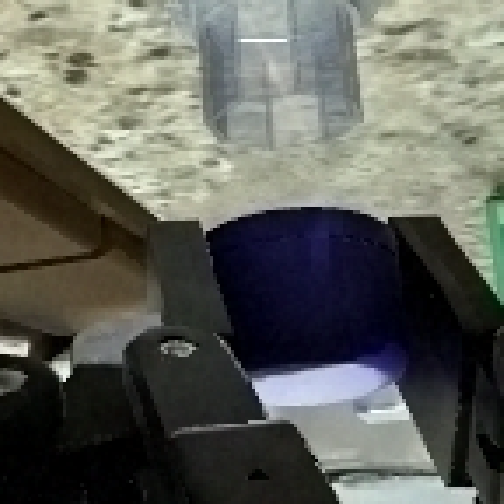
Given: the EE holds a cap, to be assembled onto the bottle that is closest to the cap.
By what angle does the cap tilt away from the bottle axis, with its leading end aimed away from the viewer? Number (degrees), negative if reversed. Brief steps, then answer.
If it were straight, the cap would be seen about 75° from end-on
It's seen about 69° from end-on
Its tail end leans 75 - 69 = 6° toward the viewer, so its leading end points away from the viewer
Answer: 6
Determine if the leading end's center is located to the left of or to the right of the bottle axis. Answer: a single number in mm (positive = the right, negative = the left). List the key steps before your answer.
Leading end at (293, 246), bottle at (284, 122)
Gap along the axis ≈ 18.7 mm
Pushed straight on, it lands at (283, 126)
Its miss has a component of 0.8 px to the left
Scale that way ≈ 6.74 px/mm
Offset = 0.8 / 6.74 = 0.1 mm
Answer: -0.1
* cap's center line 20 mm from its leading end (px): (305, 381)
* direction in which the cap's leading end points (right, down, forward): [-0.03, -0.91, 0.42]
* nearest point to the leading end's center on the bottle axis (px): (294, 243)
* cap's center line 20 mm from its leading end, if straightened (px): (304, 384)
